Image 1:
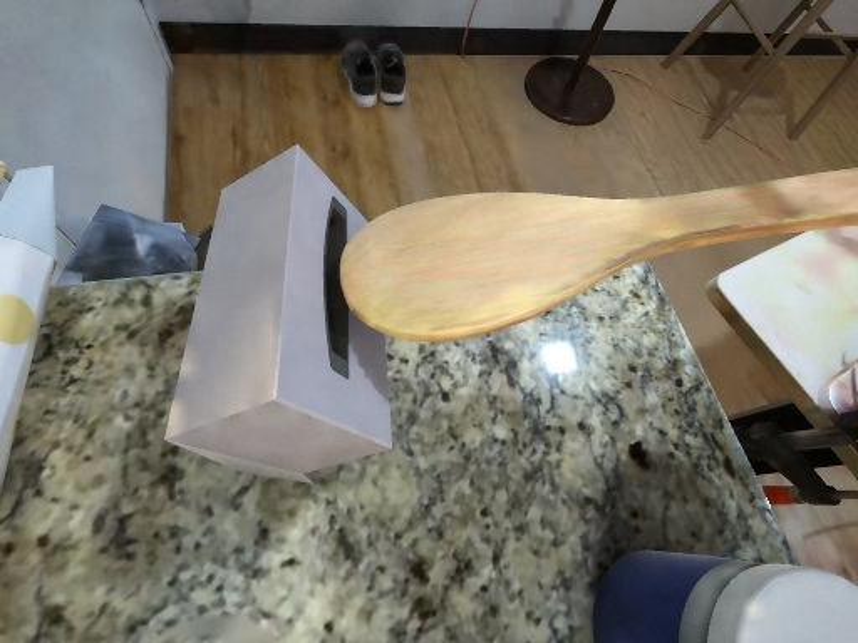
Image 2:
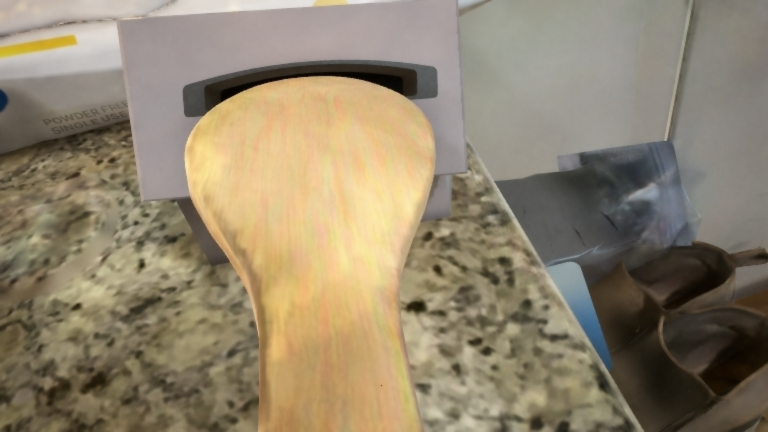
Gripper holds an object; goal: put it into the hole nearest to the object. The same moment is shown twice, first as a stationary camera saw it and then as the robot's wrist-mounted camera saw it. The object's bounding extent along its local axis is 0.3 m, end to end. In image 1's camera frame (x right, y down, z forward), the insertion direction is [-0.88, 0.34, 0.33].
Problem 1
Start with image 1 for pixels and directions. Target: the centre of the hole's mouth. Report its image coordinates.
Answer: (336, 273)
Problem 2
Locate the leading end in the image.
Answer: (340, 274)
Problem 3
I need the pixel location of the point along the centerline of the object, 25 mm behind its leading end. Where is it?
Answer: (411, 265)
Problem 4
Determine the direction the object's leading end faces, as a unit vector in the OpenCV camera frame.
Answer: [-0.99, 0.14, 0.00]
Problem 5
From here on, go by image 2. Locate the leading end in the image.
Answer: (305, 83)
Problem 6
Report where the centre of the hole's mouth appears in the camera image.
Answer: (311, 84)
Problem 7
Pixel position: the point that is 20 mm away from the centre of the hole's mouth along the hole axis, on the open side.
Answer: (311, 80)
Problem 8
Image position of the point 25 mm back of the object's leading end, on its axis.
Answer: (307, 115)
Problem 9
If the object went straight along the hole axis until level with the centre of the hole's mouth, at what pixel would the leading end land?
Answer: (305, 83)
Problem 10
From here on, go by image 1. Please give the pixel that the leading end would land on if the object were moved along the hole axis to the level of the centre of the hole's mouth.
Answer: (335, 277)
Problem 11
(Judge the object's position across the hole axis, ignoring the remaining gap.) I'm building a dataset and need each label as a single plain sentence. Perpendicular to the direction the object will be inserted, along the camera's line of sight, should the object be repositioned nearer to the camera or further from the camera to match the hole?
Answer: It should be repositioned further from the camera.
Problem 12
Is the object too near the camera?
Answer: Yes
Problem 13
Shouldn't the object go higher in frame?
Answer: Yes
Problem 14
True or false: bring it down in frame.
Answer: False
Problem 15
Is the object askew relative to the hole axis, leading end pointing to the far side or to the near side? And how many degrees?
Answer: 16 degrees to the near side
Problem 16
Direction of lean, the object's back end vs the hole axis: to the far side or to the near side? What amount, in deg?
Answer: 16 degrees to the far side
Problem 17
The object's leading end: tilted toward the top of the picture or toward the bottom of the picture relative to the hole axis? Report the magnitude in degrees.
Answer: 17 degrees up
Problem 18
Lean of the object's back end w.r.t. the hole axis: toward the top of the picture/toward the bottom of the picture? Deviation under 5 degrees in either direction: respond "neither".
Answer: Down
